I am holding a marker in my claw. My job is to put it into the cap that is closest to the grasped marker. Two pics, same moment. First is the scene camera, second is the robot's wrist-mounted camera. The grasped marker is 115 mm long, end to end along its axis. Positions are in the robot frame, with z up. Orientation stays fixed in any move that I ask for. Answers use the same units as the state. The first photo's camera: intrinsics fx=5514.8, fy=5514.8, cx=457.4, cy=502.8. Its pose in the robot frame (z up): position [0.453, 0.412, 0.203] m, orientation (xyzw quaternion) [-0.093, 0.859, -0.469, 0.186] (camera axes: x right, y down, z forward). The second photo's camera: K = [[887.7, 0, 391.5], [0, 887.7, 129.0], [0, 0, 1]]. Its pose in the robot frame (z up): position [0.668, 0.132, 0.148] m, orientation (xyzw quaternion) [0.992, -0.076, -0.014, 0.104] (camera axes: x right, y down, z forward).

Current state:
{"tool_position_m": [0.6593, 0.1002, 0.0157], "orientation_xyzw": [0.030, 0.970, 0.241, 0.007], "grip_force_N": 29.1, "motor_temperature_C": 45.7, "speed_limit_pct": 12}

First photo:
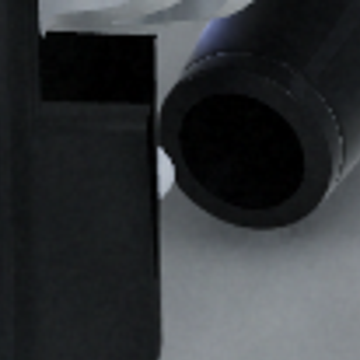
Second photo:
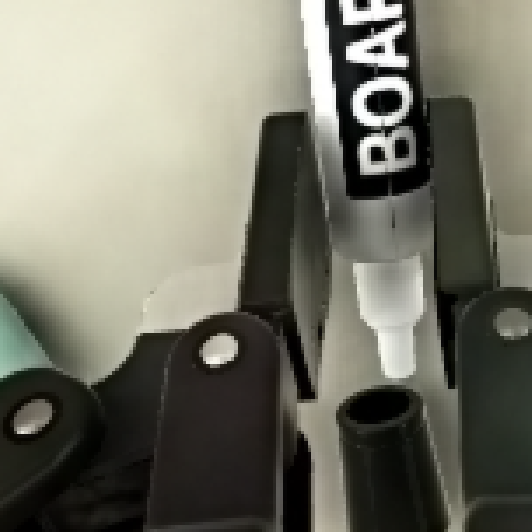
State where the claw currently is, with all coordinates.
[0.6593, 0.1002, 0.0157]
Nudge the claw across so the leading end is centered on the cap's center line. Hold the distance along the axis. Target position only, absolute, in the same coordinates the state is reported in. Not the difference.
[0.6546, 0.1002, 0.0126]
